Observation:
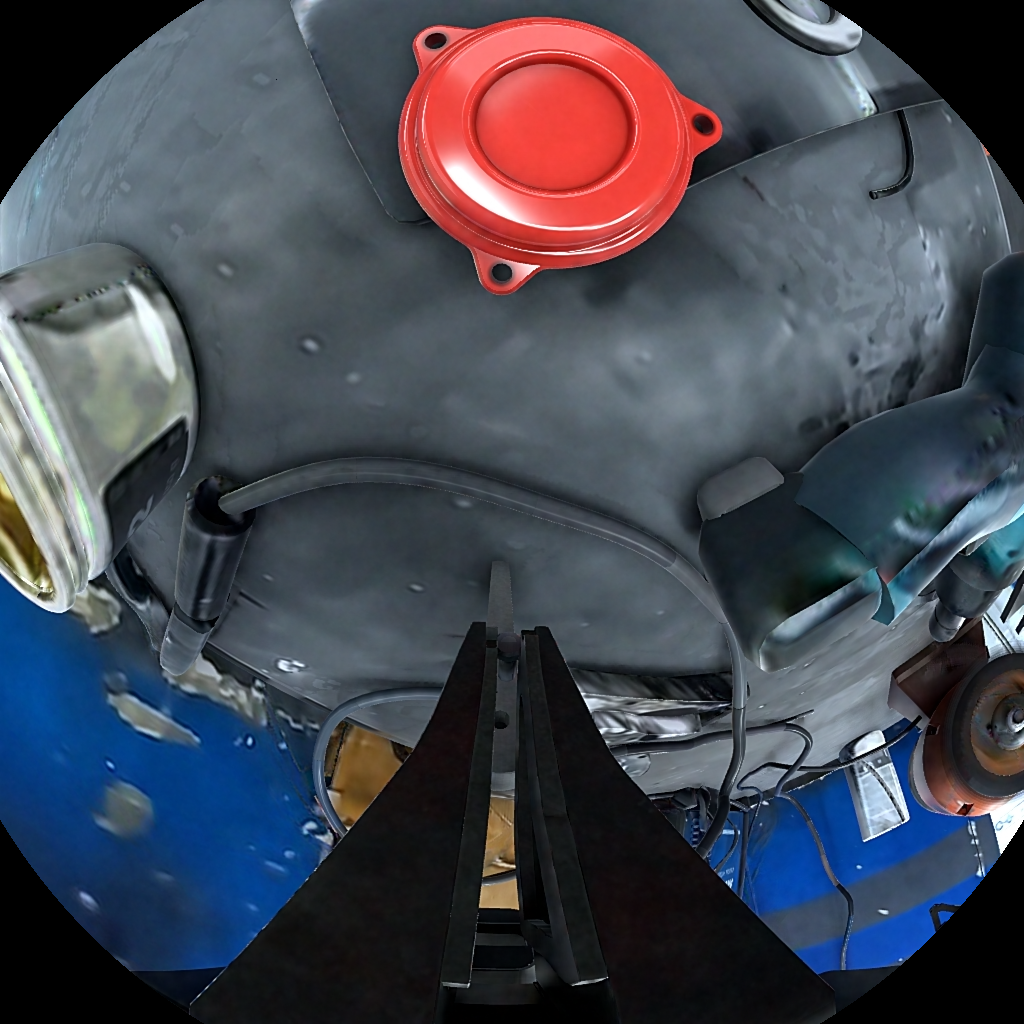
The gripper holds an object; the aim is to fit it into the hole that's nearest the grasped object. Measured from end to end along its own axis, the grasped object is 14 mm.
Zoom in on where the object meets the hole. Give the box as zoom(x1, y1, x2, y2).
zoom(410, 620, 560, 770)
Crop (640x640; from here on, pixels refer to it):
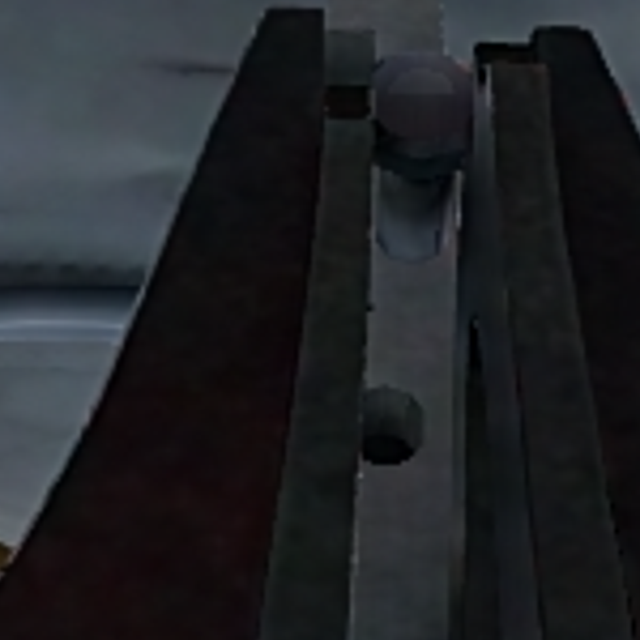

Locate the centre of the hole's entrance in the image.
(384, 425)

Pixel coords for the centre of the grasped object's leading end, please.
(411, 237)

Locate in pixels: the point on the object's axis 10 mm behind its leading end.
(418, 130)

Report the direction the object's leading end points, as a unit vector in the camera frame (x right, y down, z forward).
[-0.04, 0.82, 0.57]

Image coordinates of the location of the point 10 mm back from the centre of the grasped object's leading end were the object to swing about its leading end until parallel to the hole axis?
(420, 140)

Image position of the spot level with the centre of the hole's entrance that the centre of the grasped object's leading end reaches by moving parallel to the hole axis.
(395, 424)

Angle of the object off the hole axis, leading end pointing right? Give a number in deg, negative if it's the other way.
1

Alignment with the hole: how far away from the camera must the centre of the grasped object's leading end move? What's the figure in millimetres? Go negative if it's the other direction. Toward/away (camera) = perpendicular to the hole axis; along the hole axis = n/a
-0.2

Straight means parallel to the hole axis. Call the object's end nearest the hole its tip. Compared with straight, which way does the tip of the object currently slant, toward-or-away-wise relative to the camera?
Toward the camera

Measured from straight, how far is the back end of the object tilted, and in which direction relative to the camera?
3°, away from the camera

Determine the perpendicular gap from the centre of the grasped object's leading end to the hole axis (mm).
0.7
